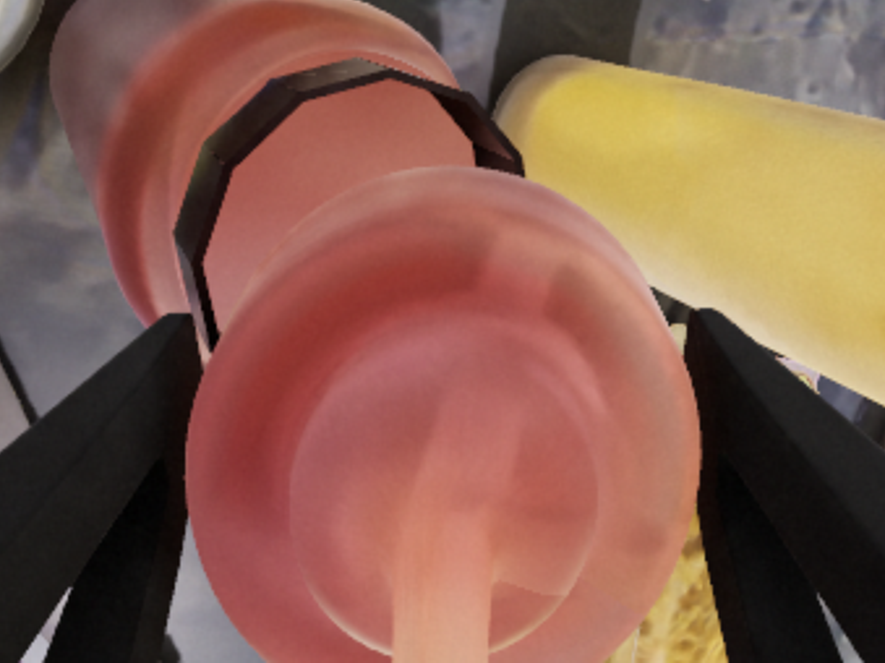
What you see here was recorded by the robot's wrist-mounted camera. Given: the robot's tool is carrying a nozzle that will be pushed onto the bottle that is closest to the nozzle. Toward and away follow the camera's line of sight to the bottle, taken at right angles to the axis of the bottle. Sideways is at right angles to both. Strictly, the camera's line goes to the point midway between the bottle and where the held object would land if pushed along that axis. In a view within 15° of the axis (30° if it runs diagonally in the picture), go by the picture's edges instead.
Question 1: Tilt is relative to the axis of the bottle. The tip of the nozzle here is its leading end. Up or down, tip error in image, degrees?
Up 18°
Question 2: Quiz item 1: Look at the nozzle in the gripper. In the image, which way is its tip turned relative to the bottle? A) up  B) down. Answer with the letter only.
A
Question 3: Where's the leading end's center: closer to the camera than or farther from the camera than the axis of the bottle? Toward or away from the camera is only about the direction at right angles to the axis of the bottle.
Farther
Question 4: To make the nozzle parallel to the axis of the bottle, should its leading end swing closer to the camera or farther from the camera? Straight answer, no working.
Closer
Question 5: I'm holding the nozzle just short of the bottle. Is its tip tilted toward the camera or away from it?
Away from the camera.
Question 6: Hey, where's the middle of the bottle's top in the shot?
(378, 249)
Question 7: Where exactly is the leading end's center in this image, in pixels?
(443, 398)
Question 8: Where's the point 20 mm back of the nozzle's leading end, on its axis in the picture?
(441, 500)
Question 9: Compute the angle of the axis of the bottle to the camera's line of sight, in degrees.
29
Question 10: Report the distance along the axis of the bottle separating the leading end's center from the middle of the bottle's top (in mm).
21.4
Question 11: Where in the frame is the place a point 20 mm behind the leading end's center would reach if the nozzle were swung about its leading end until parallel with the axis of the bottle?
(531, 490)
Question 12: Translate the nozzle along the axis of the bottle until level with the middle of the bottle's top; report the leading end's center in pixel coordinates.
(376, 328)
